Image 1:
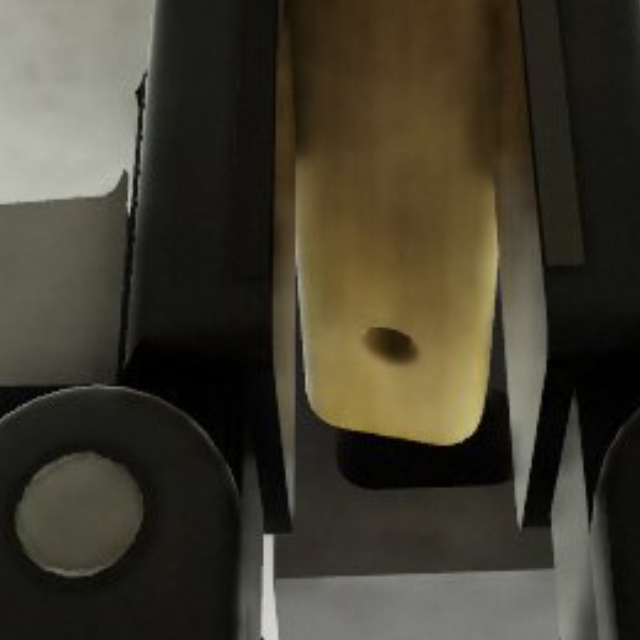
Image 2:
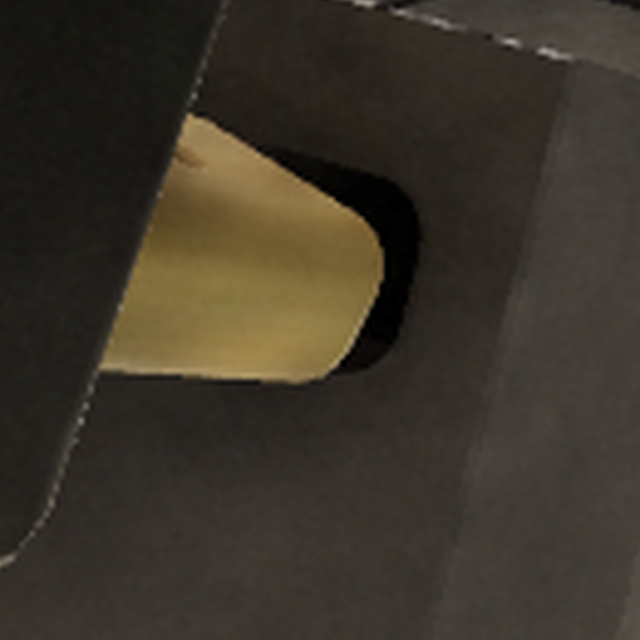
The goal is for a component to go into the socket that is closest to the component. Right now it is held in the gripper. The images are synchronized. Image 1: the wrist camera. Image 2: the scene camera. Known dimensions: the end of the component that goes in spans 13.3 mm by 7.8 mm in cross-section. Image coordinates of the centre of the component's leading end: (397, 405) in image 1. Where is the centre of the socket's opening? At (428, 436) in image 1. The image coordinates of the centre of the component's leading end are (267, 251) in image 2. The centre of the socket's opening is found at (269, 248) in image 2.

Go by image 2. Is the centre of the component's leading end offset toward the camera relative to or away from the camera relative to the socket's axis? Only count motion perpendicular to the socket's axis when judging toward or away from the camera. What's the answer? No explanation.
toward
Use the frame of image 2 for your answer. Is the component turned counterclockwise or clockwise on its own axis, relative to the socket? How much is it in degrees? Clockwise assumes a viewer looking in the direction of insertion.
clockwise, 14°
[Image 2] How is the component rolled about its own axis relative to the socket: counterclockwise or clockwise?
clockwise
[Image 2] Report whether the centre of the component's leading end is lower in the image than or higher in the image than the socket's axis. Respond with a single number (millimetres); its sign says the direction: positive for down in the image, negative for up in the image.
0.2
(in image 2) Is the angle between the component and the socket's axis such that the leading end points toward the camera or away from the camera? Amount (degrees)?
0°
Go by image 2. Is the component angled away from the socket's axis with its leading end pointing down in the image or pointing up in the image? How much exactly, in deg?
0°
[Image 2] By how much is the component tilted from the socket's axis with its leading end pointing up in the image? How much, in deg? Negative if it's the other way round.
0
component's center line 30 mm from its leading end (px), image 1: (398, 134)
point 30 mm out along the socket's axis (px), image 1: (436, 178)
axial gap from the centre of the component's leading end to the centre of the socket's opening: 4.7 mm
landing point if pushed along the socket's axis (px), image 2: (317, 258)
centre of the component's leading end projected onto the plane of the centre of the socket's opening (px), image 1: (397, 439)
